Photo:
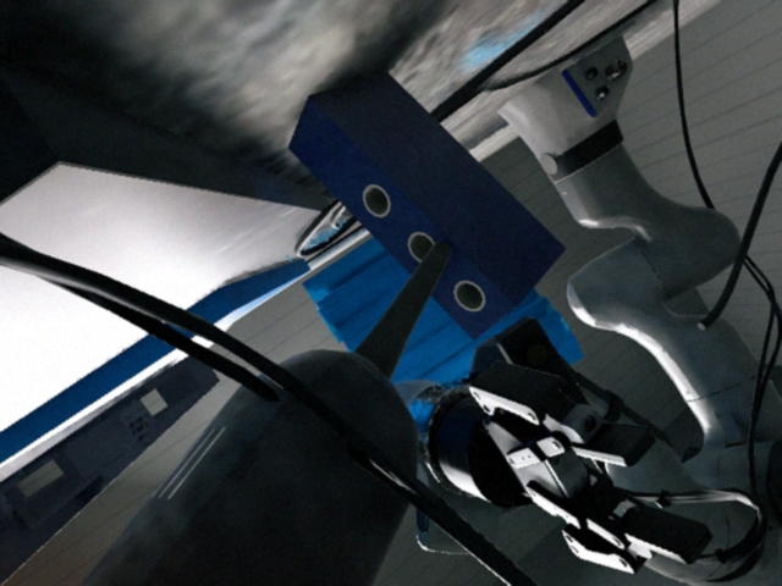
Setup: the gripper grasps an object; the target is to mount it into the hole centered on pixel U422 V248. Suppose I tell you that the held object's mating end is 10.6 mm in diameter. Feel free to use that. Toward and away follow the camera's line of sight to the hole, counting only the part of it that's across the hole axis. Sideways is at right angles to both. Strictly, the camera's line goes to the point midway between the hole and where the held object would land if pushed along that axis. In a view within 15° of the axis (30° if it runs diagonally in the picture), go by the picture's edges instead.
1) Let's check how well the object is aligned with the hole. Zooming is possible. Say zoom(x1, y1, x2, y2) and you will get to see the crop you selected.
zoom(370, 180, 520, 330)
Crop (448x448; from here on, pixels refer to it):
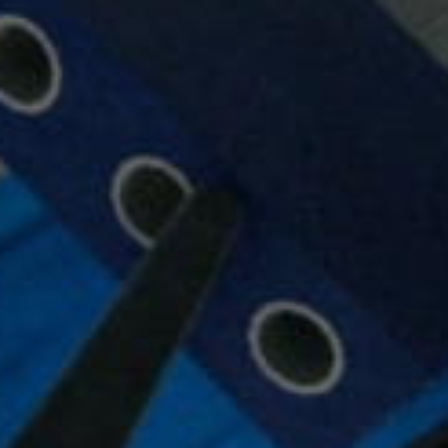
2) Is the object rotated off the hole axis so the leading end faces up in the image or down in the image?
up
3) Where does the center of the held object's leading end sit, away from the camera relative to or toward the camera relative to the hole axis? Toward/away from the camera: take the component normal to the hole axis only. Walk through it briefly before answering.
Leading end at [214, 209], hole at [155, 204]
Gap along the axis ≈ 3.6 mm
Pushed straight in, it lands at [229, 197]
Its miss has a component of 62.8 px toward the camera
Scale that way ≈ 5.97 px/mm
Offset = 62.8 / 5.97 = 10.5 mm
So: toward
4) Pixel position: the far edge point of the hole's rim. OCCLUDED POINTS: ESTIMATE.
[130, 224]
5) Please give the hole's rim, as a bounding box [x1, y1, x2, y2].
[119, 165, 191, 243]
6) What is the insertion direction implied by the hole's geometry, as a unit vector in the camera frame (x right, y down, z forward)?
[0.58, -0.46, 0.67]
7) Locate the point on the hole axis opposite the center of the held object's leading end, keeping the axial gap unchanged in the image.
[140, 216]
